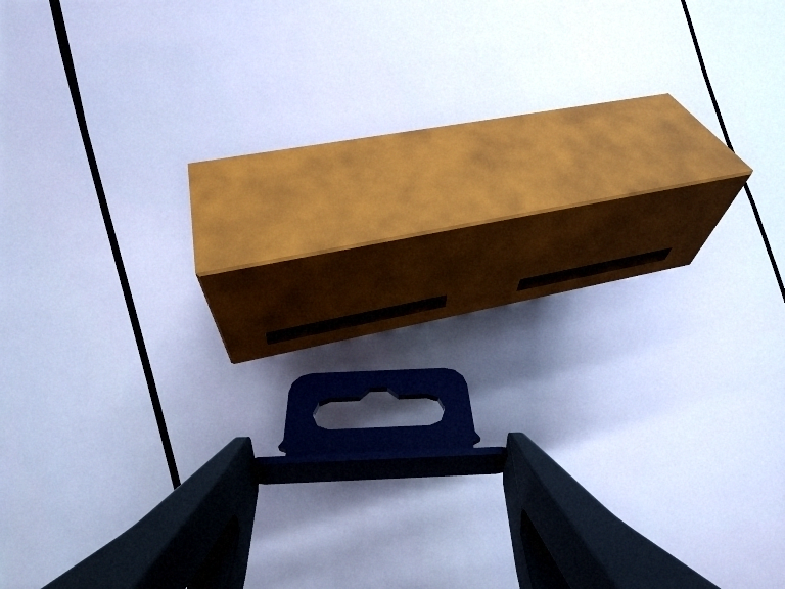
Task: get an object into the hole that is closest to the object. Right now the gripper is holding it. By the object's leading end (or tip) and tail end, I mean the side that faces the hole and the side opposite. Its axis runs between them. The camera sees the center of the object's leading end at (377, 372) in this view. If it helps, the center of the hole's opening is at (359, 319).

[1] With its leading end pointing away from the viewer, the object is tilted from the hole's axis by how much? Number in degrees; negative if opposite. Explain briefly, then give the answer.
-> If it were straight, the object would be seen about 61° from end-on
It's seen about 54° from end-on
Its tail end leans 61 - 54 = 7° toward the viewer, so its leading end points away from the viewer
So: 7

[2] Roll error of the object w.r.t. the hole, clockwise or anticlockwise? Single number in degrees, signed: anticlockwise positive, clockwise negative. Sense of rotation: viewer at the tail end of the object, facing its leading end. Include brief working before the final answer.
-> Across its leading end, its midline runs from (298, 376) to (457, 369)
Matched to the hole, that would run from (298, 375) to (456, 370)
So it's rolled about 1° anticlockwise
So: 1

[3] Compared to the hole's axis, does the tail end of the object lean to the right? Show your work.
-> Leading end at (377, 372)
20 mm back along its center line: (380, 450)
If it were straight, that would be at (401, 451)
The difference has a component of 20.6 px to the left
At about 4.72 px/mm, that's 20.6 / 4.72 = 4.4 mm
Its tail end leans asin(4.4 / 20) = 13° that way, so its leading end points to the right
So: no

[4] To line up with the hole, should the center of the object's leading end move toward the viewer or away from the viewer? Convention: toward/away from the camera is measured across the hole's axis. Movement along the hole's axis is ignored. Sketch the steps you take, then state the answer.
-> Leading end at (377, 372), hole at (359, 319)
Gap along the axis ≈ 10.9 mm
Pushed straight in, it lands at (366, 335)
Its miss has a component of 18.0 px away from the viewer
Scale that way ≈ 2.32 px/mm
Offset = 18.0 / 2.32 = 7.8 mm
So: toward

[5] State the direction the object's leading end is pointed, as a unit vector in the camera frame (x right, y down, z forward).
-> [-0.04, -0.72, 0.69]
